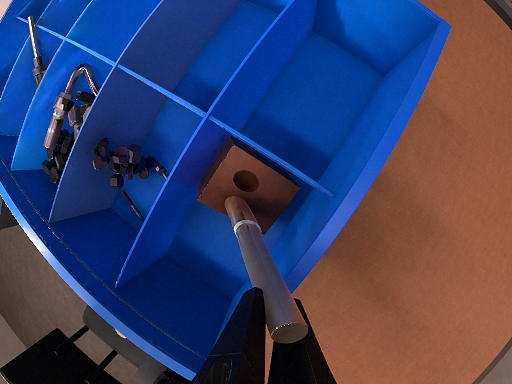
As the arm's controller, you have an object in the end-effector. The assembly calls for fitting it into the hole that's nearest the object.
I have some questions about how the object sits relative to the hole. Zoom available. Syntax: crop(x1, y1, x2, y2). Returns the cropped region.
crop(170, 150, 290, 270)
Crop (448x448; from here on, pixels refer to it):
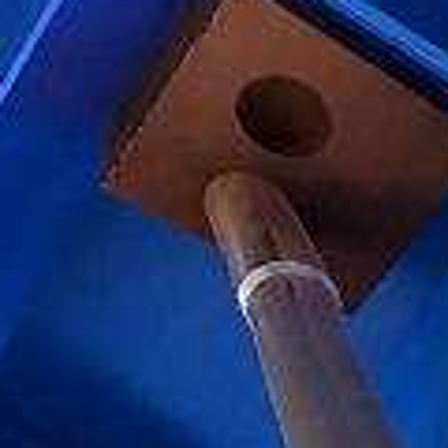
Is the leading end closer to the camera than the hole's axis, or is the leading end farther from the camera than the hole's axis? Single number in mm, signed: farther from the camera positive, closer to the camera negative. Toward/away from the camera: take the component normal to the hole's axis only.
14.6
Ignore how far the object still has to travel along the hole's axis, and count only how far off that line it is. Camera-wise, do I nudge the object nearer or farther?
nearer
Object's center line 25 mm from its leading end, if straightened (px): (260, 257)
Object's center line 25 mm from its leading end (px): (266, 253)
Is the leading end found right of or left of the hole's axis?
Left
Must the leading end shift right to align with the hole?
Yes
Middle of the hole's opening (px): (285, 116)
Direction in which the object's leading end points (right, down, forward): [-0.24, -0.37, 0.90]
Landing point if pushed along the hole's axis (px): (243, 190)
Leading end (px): (246, 203)
